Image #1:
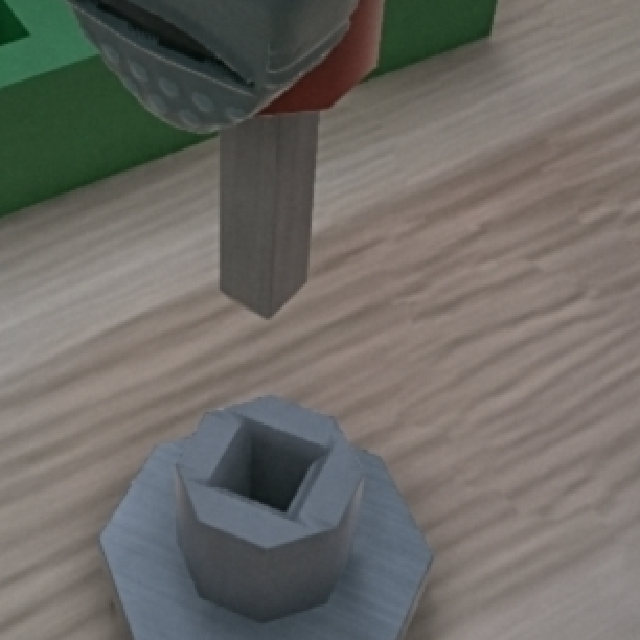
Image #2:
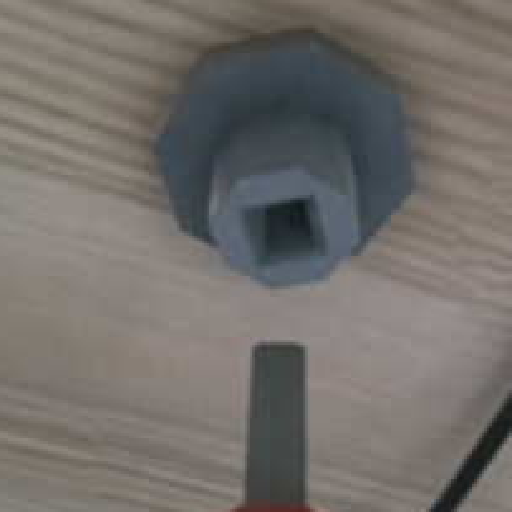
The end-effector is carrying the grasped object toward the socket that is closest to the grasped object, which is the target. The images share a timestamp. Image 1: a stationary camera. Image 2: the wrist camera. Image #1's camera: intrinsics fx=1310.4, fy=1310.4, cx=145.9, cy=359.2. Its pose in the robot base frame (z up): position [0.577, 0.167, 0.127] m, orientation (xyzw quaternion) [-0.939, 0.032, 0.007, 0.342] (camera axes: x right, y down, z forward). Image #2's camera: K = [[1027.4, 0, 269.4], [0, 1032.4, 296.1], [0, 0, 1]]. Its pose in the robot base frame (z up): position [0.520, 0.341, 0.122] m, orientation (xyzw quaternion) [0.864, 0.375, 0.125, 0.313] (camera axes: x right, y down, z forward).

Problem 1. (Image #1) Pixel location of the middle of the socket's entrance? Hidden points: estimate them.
(269,467)

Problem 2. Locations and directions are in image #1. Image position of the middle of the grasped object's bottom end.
(262,296)

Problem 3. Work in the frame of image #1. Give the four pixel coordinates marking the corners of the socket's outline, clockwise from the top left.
(247,420), (327,451), (292,517), (210,484)

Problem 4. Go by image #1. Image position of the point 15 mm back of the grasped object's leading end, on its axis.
(266,202)

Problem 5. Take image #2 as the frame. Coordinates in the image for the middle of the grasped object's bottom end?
(279,357)

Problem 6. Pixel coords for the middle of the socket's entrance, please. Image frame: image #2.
(284,232)

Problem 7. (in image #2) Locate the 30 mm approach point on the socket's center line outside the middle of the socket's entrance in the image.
(282,352)

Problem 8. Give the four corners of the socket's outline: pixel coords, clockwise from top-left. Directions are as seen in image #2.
(241,209), (311,197), (325,254), (257,265)

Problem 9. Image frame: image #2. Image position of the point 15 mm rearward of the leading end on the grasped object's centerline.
(277,434)

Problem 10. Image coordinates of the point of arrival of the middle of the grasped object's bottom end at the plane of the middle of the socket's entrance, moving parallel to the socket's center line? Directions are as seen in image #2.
(281,221)

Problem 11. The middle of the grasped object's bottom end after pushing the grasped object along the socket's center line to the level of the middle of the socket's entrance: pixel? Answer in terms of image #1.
(254,461)

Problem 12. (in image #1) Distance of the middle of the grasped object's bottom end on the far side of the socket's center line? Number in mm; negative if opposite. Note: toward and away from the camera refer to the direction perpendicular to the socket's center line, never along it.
0.9

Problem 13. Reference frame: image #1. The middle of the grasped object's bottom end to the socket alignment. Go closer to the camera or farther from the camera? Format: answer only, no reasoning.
closer

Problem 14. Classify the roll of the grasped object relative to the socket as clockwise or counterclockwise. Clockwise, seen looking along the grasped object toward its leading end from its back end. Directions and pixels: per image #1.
clockwise

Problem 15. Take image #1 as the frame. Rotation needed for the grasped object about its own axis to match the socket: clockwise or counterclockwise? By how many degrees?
12 degrees counterclockwise

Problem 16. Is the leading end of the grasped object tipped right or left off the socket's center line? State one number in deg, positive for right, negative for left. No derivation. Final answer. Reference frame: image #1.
1

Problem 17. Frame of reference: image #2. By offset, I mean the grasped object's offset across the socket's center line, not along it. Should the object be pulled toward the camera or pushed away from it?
pushed

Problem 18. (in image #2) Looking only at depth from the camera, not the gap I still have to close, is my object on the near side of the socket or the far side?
It's on the near side.
